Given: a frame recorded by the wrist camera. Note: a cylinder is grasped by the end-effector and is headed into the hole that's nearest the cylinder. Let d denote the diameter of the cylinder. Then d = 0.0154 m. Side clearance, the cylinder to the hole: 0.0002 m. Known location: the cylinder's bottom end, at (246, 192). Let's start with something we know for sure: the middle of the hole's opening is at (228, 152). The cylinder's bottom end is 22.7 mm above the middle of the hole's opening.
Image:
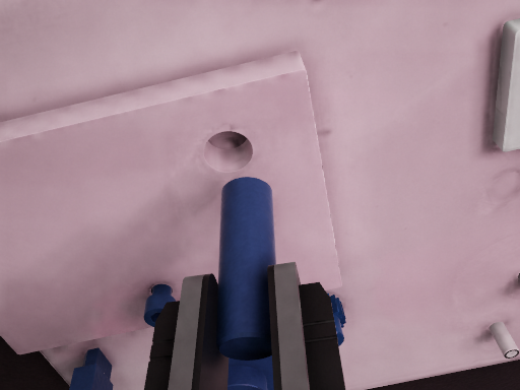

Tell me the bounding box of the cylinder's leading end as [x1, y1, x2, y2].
[221, 174, 272, 208]
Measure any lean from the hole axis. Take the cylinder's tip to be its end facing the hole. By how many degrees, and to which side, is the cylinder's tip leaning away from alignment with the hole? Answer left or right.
4 degrees, right
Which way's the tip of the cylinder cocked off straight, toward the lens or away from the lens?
Toward
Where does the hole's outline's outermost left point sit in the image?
(204, 154)
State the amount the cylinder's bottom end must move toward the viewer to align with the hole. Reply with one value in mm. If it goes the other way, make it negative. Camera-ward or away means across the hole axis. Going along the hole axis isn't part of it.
-0.2
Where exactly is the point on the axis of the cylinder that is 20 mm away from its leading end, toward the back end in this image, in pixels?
(247, 247)
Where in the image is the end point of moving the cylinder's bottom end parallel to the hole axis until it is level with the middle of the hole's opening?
(242, 150)
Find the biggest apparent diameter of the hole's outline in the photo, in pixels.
48 px
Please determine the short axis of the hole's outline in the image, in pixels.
40 px
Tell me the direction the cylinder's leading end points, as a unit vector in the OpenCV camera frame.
[-0.02, -0.77, 0.64]
